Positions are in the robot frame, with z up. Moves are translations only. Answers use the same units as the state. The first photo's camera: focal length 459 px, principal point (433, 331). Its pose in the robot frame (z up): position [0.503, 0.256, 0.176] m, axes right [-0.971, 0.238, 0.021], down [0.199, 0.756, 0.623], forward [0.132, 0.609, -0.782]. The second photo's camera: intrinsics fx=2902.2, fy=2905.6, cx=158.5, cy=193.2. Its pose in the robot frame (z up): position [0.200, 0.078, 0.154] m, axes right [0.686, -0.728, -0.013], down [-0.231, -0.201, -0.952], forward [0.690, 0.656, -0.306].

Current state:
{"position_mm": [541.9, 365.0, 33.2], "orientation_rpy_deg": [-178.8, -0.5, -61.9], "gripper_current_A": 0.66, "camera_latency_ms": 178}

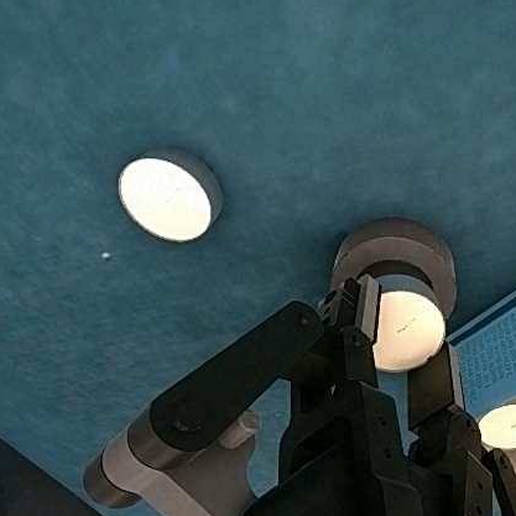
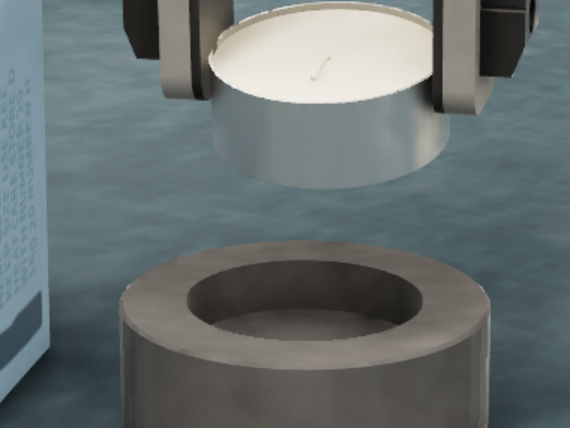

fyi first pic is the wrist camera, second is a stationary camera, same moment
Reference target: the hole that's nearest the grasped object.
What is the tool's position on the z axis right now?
33.2

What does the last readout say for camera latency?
178 ms

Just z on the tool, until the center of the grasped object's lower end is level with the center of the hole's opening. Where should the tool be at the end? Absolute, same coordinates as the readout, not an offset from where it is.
[541.9, 365.0, 1.5]
